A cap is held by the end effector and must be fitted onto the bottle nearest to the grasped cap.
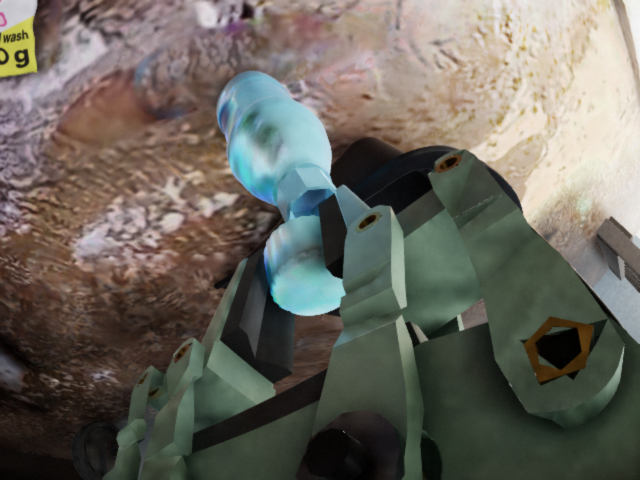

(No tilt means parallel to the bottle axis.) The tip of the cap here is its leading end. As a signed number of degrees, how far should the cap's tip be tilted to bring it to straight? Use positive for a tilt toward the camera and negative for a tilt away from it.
+7°

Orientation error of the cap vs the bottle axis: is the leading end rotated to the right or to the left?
right

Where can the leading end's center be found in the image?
x=305, y=250

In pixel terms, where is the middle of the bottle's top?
x=315, y=211

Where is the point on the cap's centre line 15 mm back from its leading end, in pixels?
x=314, y=277

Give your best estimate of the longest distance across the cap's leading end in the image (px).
85 px

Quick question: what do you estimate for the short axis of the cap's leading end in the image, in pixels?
65 px

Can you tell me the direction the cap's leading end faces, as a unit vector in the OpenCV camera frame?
[-0.23, -0.59, 0.77]

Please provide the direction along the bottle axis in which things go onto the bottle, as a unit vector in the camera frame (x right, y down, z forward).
[-0.34, -0.63, 0.70]

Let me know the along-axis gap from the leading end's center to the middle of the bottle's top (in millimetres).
18 mm

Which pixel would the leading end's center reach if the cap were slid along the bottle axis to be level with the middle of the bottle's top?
x=292, y=221

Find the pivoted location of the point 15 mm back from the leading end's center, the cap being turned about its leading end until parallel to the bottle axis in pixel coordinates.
x=319, y=279
